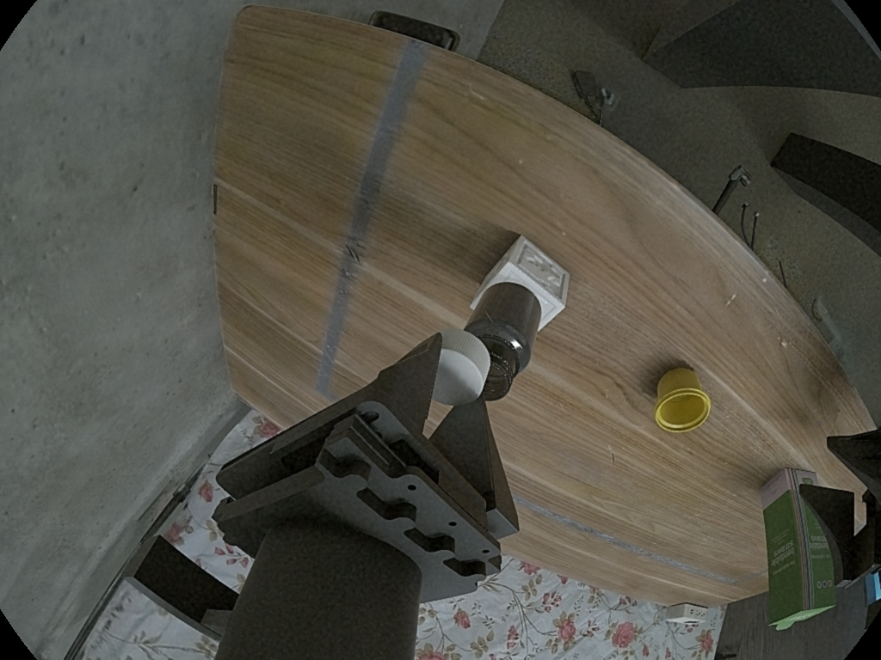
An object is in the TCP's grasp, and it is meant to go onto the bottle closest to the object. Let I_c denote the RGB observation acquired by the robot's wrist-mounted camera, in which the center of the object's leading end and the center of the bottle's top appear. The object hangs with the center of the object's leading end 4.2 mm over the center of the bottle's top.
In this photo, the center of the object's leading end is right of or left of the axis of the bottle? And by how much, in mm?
Left, 18.3 mm
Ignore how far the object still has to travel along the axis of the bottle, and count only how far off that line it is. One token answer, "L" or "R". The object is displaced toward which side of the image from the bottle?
L
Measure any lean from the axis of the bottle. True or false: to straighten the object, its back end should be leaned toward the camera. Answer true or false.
false
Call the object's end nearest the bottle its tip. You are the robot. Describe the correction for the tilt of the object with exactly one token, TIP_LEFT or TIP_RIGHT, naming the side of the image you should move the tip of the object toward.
TIP_RIGHT
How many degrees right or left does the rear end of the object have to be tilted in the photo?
3° left.
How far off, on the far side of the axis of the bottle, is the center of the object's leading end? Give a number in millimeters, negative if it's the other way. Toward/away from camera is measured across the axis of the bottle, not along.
-13.4
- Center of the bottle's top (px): (481, 381)
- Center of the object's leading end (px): (456, 357)
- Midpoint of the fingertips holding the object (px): (453, 369)
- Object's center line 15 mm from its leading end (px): (448, 375)
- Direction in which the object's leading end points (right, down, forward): [0.30, -0.53, 0.79]
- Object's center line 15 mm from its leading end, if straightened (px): (446, 376)
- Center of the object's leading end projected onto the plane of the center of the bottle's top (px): (458, 352)
